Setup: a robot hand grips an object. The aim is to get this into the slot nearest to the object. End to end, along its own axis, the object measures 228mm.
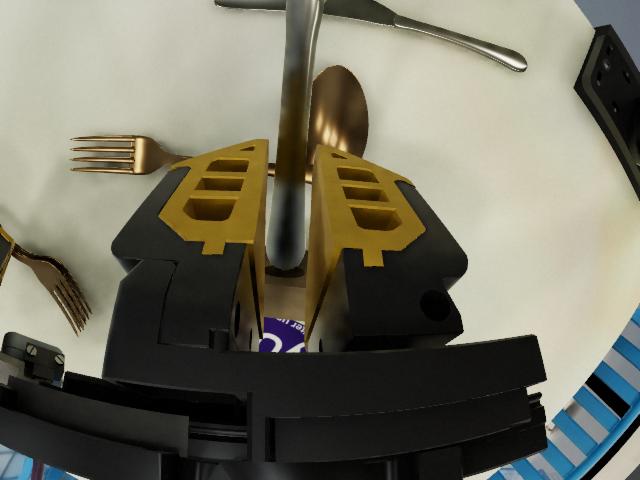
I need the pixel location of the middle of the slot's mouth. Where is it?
[283, 271]
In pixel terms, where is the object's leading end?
[284, 267]
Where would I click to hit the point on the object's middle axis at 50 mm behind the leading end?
[291, 175]
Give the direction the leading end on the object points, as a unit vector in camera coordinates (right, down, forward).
[-0.12, 0.71, 0.70]
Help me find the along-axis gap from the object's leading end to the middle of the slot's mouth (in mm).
5.1 mm
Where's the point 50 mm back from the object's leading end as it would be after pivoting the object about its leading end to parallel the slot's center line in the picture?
[291, 172]
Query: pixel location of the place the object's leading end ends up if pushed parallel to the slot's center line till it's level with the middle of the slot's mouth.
[283, 274]
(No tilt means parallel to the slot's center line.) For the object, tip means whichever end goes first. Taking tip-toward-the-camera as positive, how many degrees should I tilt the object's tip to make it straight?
2 degrees
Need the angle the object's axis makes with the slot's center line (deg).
2°
